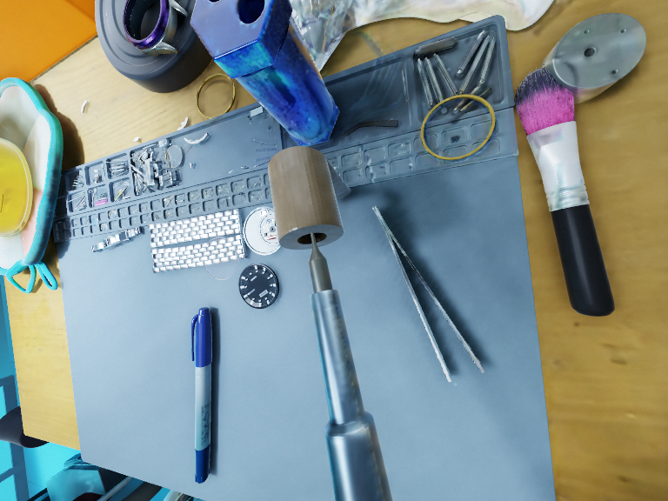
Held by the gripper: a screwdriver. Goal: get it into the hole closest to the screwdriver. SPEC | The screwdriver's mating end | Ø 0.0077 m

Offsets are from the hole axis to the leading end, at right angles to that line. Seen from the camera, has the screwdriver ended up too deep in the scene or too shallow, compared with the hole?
Too shallow
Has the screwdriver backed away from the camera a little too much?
No
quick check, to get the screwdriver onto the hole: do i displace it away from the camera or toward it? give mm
away from the camera, 10 mm
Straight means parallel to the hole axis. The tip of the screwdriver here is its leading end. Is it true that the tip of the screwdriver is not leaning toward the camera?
Yes
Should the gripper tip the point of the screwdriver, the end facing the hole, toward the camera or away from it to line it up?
Toward the camera
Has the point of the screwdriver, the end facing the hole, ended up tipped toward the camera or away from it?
Away from it
